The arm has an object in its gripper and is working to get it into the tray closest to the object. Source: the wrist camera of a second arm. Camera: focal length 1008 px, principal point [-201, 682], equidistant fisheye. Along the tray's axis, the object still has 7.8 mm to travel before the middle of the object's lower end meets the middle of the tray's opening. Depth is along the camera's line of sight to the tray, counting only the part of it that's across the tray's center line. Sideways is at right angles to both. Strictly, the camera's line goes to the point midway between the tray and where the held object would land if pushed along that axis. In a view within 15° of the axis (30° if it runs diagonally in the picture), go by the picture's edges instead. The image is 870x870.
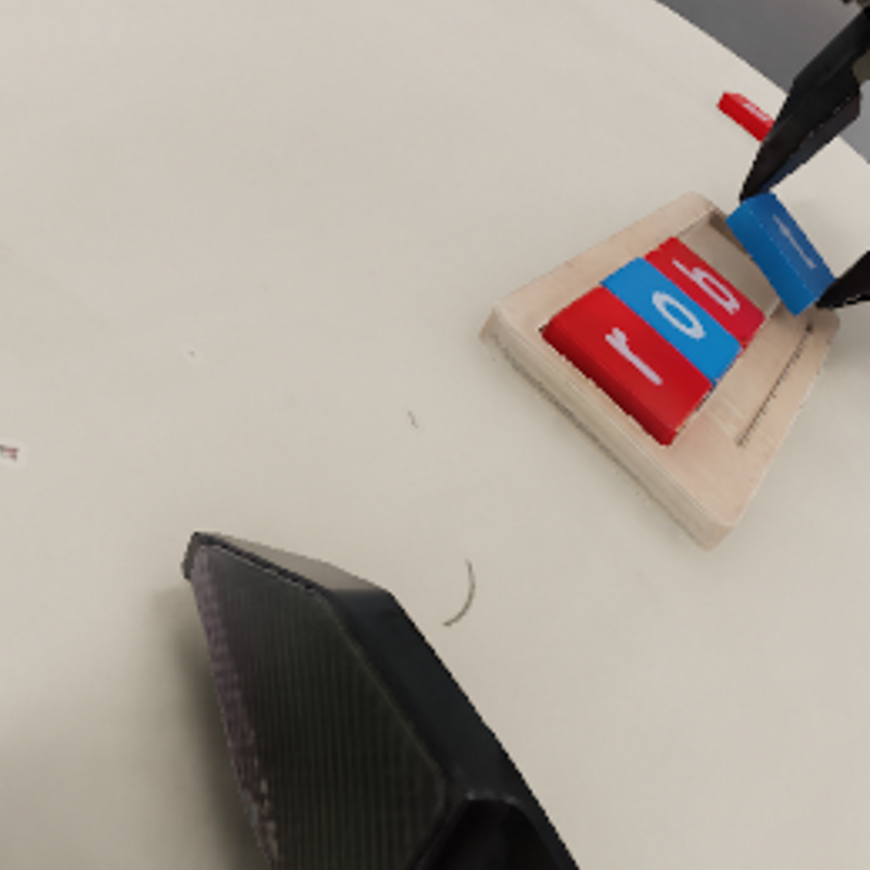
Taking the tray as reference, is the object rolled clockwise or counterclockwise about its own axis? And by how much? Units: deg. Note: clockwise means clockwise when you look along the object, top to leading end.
Clockwise, 5 deg
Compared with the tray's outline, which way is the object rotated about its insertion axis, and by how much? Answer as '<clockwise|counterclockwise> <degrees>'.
clockwise 5
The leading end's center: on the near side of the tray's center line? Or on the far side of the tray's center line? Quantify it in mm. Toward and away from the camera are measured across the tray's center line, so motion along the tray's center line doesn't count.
Can't tell exactly from this view: probably between 1 mm to the near side and 15 mm to the far side. I'd look again from closer, or from another side.
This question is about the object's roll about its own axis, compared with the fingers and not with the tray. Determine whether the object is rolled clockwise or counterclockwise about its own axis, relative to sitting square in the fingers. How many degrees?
Counterclockwise, 4 deg
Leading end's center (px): [773, 260]
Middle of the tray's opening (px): [734, 263]
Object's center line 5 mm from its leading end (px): [784, 250]
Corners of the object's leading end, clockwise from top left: [722, 220], [753, 208], [818, 299], [793, 319]
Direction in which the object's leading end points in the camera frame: [-0.06, 0.31, 0.95]
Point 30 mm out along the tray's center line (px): [782, 180]
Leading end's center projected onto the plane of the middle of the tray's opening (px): [760, 281]
